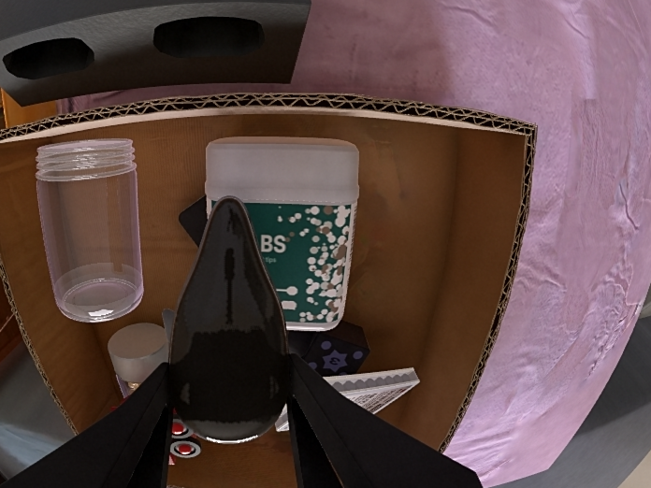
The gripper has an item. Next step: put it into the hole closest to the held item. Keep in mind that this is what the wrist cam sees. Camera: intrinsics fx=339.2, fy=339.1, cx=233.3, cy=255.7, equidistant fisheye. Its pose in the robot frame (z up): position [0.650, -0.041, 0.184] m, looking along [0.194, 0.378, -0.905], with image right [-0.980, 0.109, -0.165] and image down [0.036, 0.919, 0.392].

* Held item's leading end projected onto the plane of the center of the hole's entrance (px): (228, 51)

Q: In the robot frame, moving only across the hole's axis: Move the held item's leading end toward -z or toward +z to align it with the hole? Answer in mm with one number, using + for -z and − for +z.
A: -8.6
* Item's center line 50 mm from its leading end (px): (229, 347)
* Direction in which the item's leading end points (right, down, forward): [0.01, -1.00, -0.05]

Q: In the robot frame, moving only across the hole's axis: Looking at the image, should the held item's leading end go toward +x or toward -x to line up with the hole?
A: +x

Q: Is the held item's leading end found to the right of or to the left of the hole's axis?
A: Right

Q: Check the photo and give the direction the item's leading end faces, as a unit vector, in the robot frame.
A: [-0.05, -0.94, -0.34]

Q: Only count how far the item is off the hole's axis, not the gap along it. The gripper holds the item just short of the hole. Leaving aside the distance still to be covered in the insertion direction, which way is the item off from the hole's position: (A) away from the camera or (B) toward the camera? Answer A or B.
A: A

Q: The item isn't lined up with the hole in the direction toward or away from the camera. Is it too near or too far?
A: Too far

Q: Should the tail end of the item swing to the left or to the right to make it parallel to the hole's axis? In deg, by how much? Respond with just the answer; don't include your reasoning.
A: Right, 1°
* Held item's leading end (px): (229, 195)
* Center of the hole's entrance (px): (208, 37)

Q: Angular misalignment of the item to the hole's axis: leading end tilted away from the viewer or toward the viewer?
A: Toward

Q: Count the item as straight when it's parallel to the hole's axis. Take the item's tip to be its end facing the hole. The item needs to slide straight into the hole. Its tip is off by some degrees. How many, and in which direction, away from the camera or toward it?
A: 9 degrees, toward the camera.
